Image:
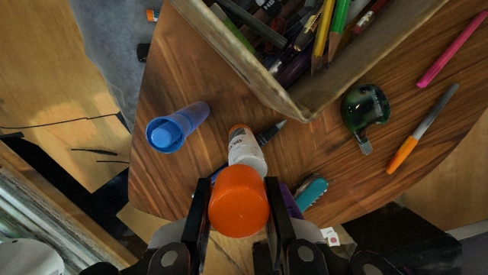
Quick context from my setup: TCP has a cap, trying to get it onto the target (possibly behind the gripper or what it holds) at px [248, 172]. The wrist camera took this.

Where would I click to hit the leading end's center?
(238, 186)
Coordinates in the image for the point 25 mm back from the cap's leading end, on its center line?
(240, 214)
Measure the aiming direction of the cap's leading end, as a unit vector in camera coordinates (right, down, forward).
[-0.05, -0.23, 0.97]
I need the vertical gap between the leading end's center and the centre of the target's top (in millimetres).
11.7 mm
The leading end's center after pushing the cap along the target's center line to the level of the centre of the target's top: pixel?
(237, 176)
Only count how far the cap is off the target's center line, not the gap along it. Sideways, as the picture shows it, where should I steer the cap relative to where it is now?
Further right
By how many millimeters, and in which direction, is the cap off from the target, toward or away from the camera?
1.1 mm away from the camera
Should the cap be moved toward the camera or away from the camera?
toward the camera
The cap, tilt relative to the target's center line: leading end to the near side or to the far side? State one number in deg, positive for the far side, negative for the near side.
+2
